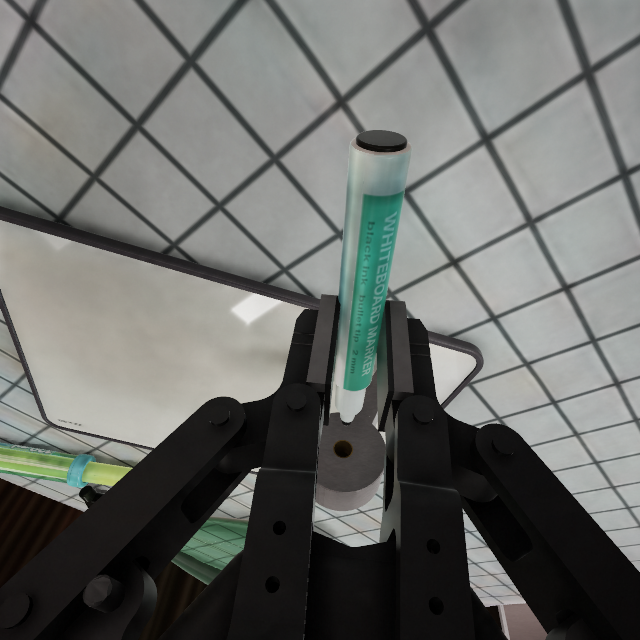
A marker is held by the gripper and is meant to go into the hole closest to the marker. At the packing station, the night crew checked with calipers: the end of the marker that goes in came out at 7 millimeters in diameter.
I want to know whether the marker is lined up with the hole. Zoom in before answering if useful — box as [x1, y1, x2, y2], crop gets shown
[290, 380, 400, 490]
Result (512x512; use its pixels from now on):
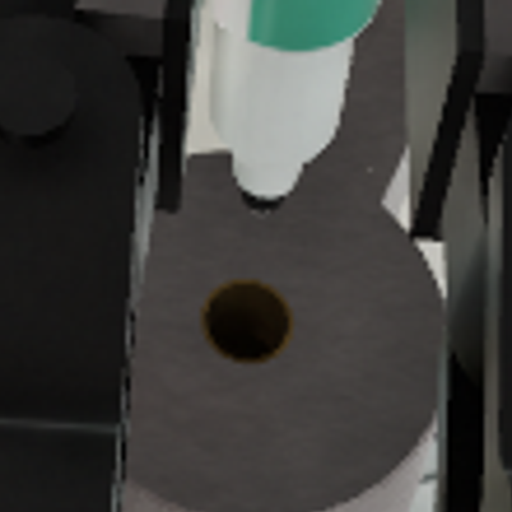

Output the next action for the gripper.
It's lined up and straight, so guide it straight in.

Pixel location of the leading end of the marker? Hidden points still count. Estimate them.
[261, 209]

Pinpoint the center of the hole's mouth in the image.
[247, 320]

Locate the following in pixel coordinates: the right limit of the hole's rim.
[288, 327]

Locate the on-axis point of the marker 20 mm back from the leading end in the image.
[276, 86]

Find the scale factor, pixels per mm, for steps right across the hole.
9.6

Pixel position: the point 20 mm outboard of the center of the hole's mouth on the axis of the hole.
[261, 216]

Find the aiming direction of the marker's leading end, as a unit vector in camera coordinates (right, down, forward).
[-0.02, 0.73, 0.68]

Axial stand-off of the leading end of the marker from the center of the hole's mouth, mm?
22 mm

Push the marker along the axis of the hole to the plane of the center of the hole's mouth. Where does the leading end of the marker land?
[245, 325]

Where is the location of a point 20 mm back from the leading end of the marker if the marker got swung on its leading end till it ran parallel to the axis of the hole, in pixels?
[277, 86]
